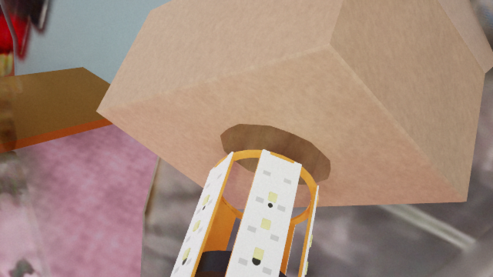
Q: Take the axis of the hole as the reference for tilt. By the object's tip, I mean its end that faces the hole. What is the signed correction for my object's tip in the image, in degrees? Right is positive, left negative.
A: 2.9°
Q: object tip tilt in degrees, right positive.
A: -2.9
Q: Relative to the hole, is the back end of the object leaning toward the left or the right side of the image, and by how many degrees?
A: Toward the right side, 2.9 degrees
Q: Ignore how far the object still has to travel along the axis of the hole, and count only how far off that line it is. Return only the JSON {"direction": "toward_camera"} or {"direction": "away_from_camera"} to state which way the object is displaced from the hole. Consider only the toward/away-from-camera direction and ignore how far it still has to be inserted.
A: {"direction": "away_from_camera"}
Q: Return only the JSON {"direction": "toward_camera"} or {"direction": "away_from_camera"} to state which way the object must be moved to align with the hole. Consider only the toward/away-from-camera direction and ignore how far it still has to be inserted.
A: {"direction": "toward_camera"}
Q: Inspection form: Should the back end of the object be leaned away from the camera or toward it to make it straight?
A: The back end should be leaned 18.5° away from the camera.
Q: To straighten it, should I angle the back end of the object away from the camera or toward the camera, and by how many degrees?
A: Away from the camera, 18.5 degrees
